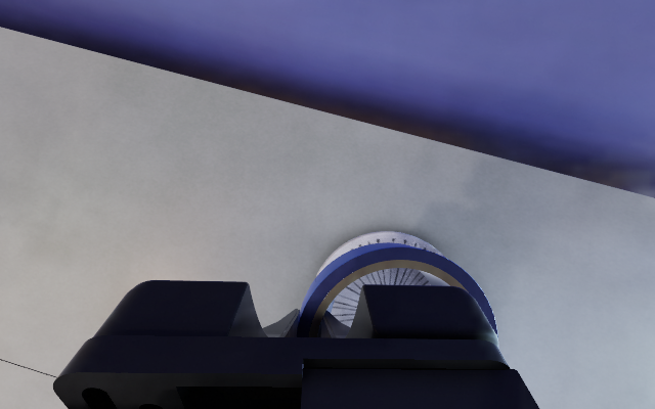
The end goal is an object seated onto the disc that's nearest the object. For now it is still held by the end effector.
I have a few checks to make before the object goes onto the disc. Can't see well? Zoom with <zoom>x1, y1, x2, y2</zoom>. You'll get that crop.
<zoom>230, 79, 560, 409</zoom>
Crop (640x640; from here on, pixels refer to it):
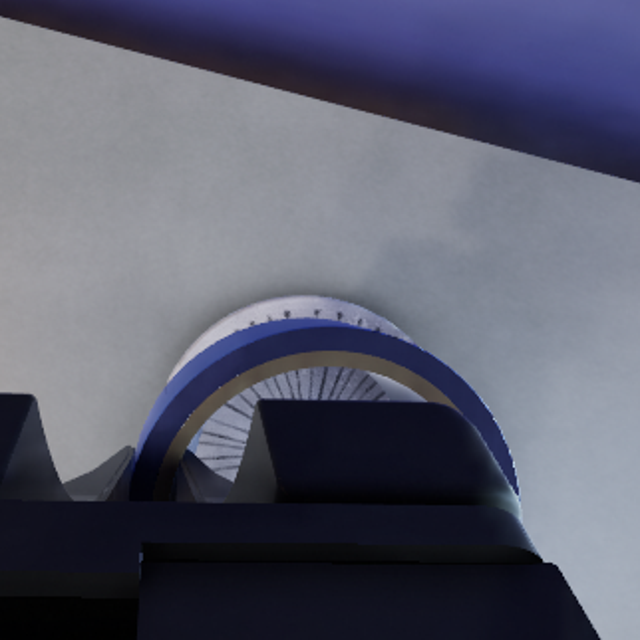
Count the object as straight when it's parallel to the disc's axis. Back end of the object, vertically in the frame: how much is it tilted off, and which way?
5°, down
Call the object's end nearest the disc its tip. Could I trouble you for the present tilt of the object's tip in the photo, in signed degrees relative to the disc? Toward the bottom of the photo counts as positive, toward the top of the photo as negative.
-5°
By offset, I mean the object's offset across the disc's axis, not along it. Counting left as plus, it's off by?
6.1 mm
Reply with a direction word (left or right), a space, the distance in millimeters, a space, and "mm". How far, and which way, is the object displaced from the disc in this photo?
left 6.1 mm
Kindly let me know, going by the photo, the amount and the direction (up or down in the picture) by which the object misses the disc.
Down, 3.1 mm
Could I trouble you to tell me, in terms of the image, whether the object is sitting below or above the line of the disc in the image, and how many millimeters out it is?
Below, 3.1 mm
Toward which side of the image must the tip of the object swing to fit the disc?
Right
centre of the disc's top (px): (308, 454)
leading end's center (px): (302, 482)
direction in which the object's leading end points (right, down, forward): [-0.06, 0.05, 1.00]
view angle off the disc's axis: 17°
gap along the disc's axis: 21.3 mm
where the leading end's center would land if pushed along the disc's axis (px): (290, 464)
